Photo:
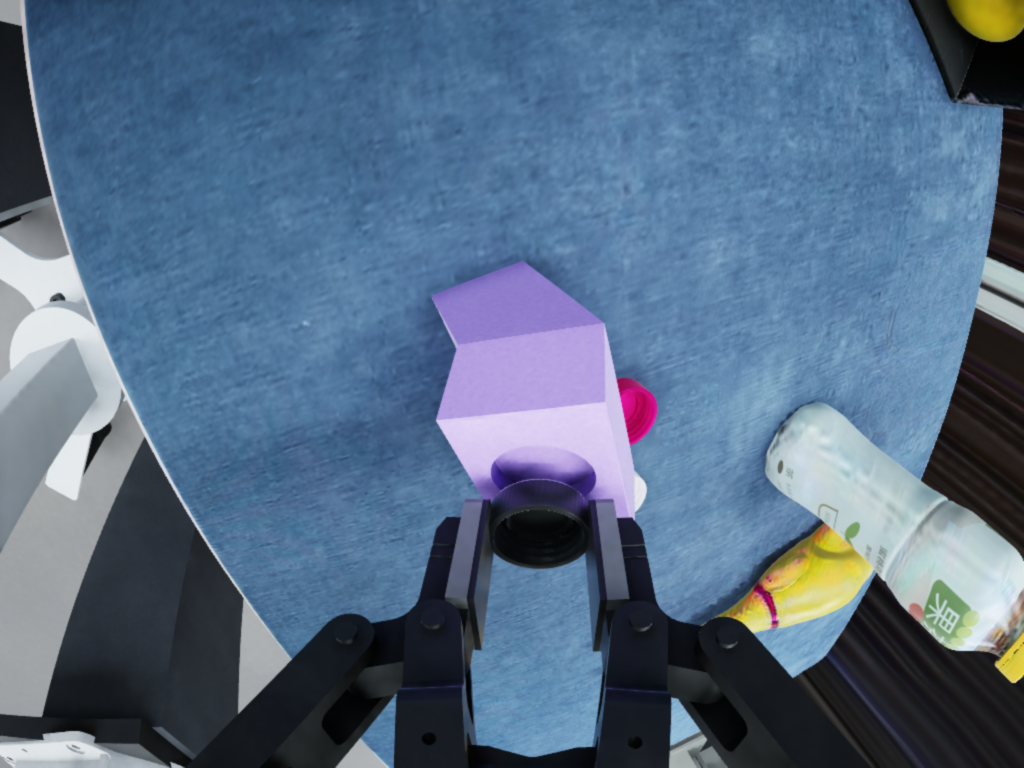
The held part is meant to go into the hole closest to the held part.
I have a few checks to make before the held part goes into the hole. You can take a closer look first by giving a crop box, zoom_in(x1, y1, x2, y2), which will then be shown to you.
zoom_in(450, 420, 630, 600)
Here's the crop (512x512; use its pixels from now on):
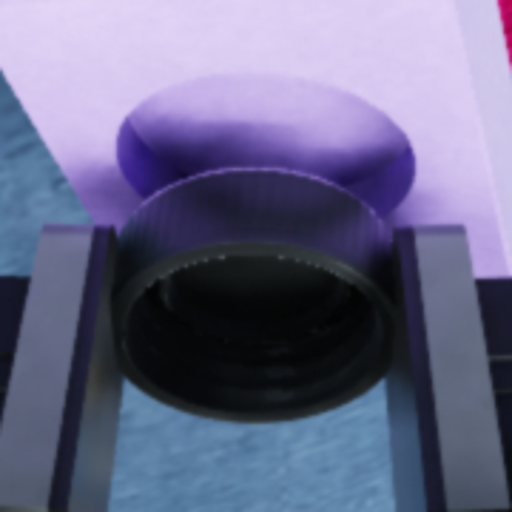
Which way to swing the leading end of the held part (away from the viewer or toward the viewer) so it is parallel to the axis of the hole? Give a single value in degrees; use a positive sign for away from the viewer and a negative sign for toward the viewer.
-11
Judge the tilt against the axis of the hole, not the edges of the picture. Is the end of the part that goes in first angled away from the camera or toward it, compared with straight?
away
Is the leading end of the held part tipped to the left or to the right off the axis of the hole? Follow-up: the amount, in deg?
4° left
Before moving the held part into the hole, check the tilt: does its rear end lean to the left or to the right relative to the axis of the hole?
Right
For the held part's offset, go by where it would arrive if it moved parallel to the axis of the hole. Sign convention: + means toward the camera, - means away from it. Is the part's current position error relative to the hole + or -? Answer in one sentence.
The error is -.
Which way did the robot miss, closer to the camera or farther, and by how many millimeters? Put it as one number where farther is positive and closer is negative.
+9.6 mm
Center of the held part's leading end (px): (254, 260)
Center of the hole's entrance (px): (265, 164)
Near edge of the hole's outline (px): (274, 73)
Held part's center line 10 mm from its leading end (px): (253, 337)
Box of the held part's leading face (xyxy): [112, 161, 397, 346]
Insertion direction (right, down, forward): [0.12, -0.71, 0.69]
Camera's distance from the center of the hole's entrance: 14.6 cm
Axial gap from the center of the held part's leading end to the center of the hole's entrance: 0.55 cm
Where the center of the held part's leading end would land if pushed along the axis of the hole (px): (259, 215)
